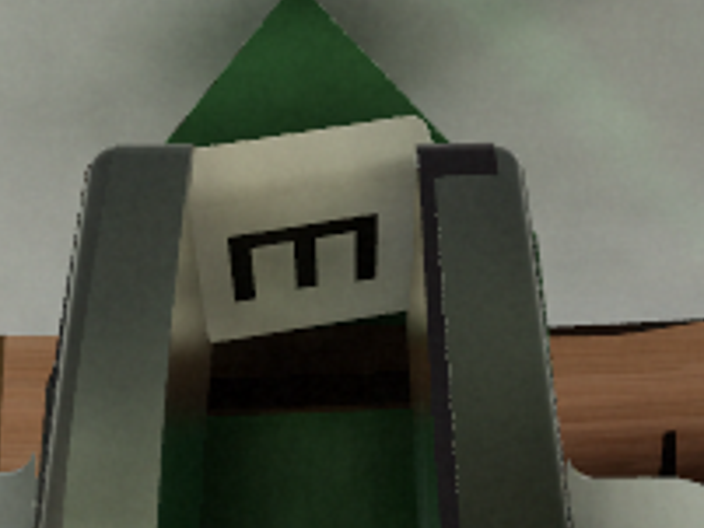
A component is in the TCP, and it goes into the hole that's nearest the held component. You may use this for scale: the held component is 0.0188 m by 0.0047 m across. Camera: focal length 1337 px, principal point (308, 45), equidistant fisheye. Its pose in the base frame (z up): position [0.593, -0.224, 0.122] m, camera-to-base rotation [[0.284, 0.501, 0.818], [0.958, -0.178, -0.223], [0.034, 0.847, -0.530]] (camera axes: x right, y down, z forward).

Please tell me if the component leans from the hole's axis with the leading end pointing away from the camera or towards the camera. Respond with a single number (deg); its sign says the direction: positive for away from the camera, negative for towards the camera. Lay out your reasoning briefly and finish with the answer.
Leading end at (311, 307)
10 mm back along its center line: (307, 230)
If it were straight, that would be at (308, 259)
The difference has a component of 30.4 px away from the camera
At about 12.26 px/mm, that's 30.4 / 12.26 = 2.5 mm
Its back end leans asin(2.5 / 10) = 14° that way, so its leading end points towards the camera
So: -14
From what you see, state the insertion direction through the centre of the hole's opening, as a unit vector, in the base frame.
[0.96, -0.26, 0.00]
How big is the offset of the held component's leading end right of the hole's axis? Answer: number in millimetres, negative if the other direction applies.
0.4
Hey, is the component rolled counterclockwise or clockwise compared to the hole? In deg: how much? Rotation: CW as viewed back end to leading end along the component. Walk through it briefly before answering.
Across its leading end, its midline runs from (196, 325) to (424, 287)
Matched to the hole, that would run from (195, 311) to (427, 302)
So it's rolled about 9° counterclockwise
So: 9 degrees counterclockwise
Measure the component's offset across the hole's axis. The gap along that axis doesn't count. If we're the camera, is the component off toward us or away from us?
away from us
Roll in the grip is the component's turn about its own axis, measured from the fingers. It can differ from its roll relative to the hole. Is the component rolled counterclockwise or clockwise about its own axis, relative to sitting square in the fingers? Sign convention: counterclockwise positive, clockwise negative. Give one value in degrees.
11
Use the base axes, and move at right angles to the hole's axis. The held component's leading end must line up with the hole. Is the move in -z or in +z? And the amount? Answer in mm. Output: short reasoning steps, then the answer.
Move right ≈ -0.4 mm, along [0.26, 0.96, -0.02]
Move away from the camera ≈ -4.4 mm, along [-0.01, -0.02, -1.00]
z: -0.4 × -0.02 + -4.4 × -1.0 = 4.4 mm
So: 4.4 mm +z
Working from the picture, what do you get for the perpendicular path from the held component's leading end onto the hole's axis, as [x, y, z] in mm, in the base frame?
[-0.1, -0.3, 4.4]
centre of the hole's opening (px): (310, 369)
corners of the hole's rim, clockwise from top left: (185, 337), (433, 327), (438, 401), (185, 410)
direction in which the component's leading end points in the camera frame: [0.03, 0.72, 0.69]
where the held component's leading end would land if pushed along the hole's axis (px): (312, 319)
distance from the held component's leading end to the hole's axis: 4.4 mm
